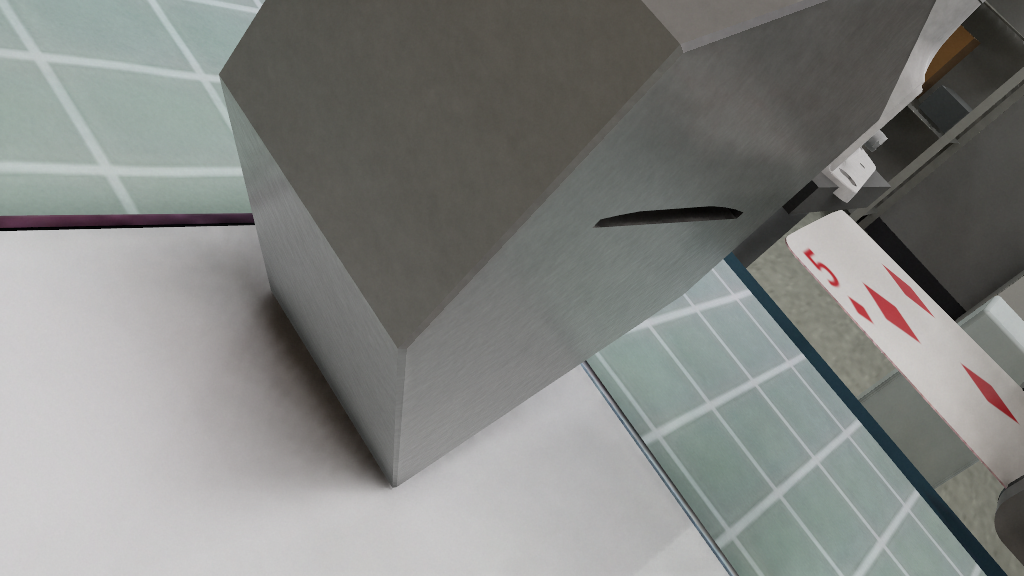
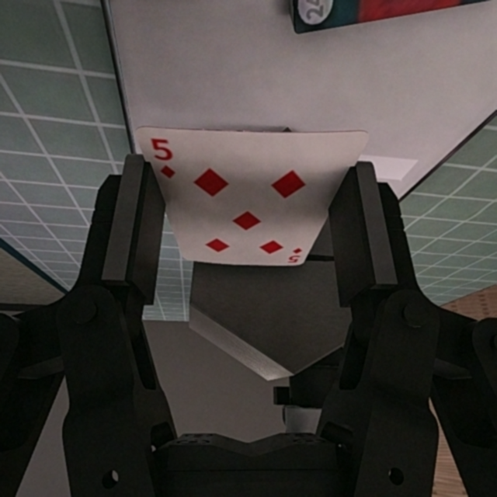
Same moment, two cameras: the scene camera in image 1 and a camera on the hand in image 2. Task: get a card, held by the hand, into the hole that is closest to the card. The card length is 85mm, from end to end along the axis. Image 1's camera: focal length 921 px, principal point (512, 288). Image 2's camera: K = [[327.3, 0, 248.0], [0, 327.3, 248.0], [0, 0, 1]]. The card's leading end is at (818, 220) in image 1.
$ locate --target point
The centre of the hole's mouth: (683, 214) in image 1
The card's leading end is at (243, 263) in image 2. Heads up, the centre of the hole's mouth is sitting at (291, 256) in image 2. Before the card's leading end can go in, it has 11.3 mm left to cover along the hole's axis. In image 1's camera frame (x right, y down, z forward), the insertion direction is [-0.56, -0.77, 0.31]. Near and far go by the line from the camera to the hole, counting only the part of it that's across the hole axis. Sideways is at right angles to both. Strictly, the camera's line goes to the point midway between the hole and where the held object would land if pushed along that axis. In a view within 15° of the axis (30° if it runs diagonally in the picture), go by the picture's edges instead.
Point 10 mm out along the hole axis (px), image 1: (719, 258)
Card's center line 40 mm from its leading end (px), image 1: (974, 383)
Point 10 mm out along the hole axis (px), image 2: (297, 248)
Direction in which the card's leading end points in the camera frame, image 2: [-0.05, 0.40, 0.92]
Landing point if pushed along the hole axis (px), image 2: (239, 271)
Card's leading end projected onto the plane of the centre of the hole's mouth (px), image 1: (779, 176)

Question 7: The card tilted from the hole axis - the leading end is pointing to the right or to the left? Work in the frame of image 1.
Left

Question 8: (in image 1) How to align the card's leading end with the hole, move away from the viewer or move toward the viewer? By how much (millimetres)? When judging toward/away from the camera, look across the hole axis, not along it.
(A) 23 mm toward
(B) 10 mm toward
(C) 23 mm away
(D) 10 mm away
A

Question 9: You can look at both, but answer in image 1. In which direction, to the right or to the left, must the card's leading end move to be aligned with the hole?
Left

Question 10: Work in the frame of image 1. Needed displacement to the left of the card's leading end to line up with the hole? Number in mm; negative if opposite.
17

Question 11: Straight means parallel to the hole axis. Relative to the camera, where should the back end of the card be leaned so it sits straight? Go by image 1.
Toward the camera

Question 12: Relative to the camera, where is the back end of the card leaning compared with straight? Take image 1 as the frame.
Away from the camera
